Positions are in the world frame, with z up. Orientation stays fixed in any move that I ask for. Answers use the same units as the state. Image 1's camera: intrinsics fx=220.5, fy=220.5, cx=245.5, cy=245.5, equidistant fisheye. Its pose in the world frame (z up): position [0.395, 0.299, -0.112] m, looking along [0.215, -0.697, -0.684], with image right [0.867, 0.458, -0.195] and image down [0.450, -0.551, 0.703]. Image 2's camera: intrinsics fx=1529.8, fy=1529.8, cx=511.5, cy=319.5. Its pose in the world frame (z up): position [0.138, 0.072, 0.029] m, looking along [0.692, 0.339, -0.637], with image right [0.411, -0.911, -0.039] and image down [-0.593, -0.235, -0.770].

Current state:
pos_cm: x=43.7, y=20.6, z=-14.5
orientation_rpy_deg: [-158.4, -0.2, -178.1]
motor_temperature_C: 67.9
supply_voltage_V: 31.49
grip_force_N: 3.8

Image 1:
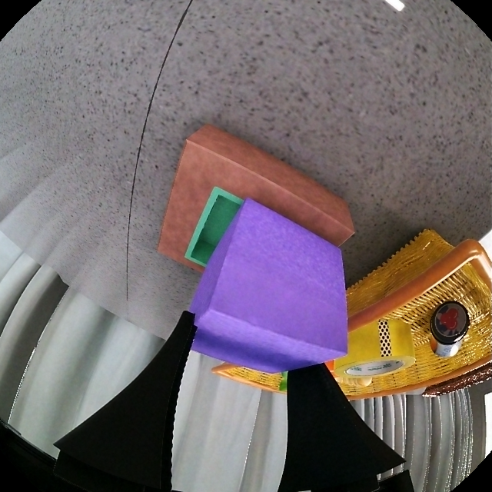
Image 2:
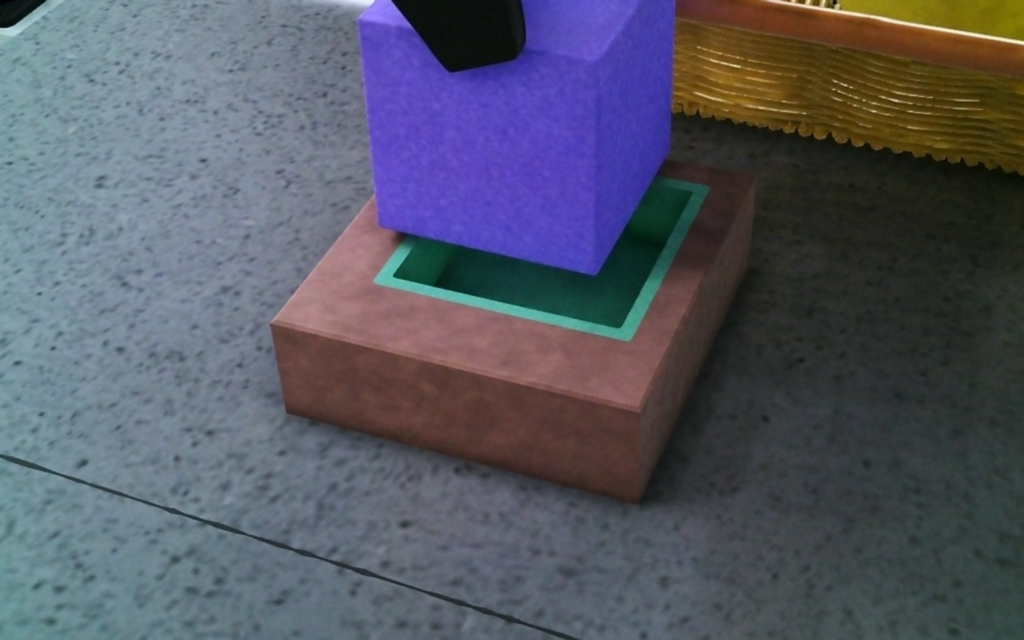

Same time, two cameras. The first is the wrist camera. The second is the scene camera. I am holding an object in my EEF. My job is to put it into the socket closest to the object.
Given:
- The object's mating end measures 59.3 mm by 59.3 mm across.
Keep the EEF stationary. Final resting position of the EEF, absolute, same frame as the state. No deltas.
x=43.7, y=20.6, z=-14.5
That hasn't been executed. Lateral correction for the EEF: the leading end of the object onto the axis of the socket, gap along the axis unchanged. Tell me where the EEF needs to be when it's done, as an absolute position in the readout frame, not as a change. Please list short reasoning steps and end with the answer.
Now at x=43.7, y=20.6, z=-14.5
Move by x=-1.2, y=-1.0, z=0.0
x: 43.7 - 1.2 = 42.5
y: 20.6 - 1.0 = 19.6
z: -14.5 + 0.0 = -14.5
So: x=42.5, y=19.6, z=-14.5
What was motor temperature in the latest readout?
67.9 C
